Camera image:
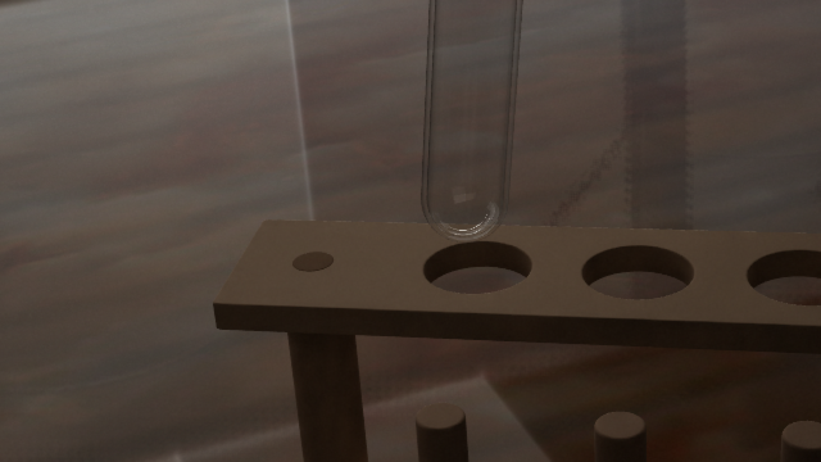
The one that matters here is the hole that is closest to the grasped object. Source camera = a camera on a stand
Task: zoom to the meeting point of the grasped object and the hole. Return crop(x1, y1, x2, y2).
crop(280, 0, 670, 390)
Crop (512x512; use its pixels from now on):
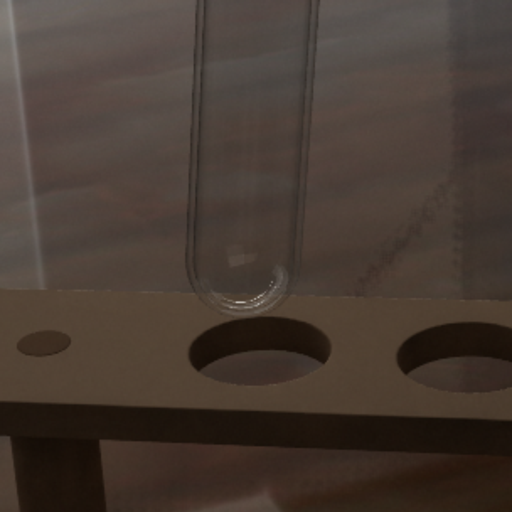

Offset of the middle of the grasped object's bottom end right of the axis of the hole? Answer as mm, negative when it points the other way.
-2.4

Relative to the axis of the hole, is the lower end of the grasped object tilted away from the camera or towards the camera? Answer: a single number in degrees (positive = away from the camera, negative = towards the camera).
-1

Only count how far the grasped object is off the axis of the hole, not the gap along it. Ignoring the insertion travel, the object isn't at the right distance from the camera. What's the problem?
It's too far from the camera.

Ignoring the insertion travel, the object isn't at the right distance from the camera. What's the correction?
Bring it closer to the camera.

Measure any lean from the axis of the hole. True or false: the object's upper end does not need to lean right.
true

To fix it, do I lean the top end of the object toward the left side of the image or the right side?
Left side
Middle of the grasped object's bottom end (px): (240, 312)
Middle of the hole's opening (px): (260, 349)
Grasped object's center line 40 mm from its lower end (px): (255, 39)
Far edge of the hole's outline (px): (257, 317)
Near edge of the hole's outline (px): (262, 384)
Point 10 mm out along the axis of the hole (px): (256, 285)
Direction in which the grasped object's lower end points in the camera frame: [-0.04, 0.90, 0.44]
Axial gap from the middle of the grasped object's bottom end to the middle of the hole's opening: 2.8 mm
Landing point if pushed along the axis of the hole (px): (241, 330)
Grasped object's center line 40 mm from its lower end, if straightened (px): (222, 42)
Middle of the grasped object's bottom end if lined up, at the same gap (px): (258, 331)
